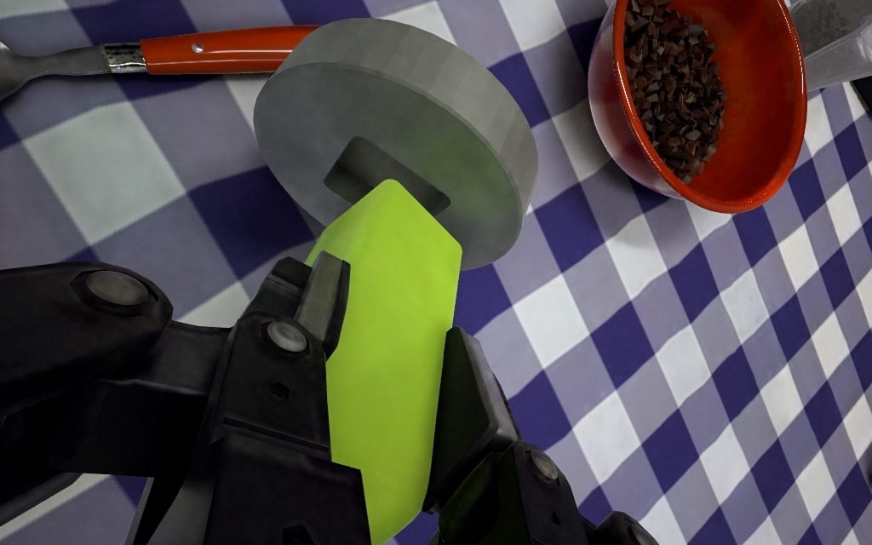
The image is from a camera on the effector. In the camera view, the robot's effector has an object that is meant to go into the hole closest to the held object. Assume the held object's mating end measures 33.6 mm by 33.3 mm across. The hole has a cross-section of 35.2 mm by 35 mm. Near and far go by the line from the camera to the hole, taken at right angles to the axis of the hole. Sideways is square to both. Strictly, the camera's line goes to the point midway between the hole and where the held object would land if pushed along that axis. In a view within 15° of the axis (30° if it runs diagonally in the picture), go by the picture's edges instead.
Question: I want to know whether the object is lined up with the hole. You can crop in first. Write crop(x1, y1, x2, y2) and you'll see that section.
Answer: crop(230, 50, 650, 470)
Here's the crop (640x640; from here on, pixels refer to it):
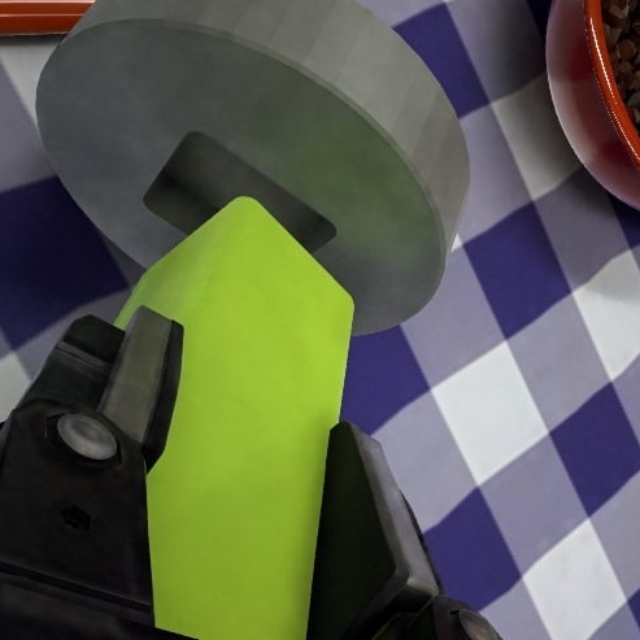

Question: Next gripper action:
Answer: Swing the object's tail end 3° left and 25° to the far side, pivoting on its leading end. Turn it 11° counterclockwise, as seen from its tail end. Move the object 9.4 mm left and 1.6 mm to the near side. Then push it straight in.

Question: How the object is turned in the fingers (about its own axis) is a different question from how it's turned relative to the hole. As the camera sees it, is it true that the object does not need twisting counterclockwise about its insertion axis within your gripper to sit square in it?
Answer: No

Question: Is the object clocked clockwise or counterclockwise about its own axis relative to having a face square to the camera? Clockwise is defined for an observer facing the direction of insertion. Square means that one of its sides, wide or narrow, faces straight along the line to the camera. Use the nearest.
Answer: Clockwise

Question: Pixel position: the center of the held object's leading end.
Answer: [249, 286]

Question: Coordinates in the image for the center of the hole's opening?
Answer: [234, 216]

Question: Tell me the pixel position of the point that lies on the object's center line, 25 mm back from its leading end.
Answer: [221, 364]

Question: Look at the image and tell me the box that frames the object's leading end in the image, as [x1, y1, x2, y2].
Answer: [142, 186, 358, 368]

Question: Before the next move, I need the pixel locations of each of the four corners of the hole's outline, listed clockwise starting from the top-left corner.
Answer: [192, 123], [343, 230], [267, 286], [138, 203]

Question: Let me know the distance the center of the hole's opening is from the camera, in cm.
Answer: 15.0 cm

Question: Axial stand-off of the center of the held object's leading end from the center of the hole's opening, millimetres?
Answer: 12.6 mm

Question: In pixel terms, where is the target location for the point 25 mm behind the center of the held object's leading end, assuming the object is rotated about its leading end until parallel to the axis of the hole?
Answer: [199, 389]

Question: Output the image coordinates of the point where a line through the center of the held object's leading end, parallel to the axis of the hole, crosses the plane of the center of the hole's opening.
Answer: [272, 240]
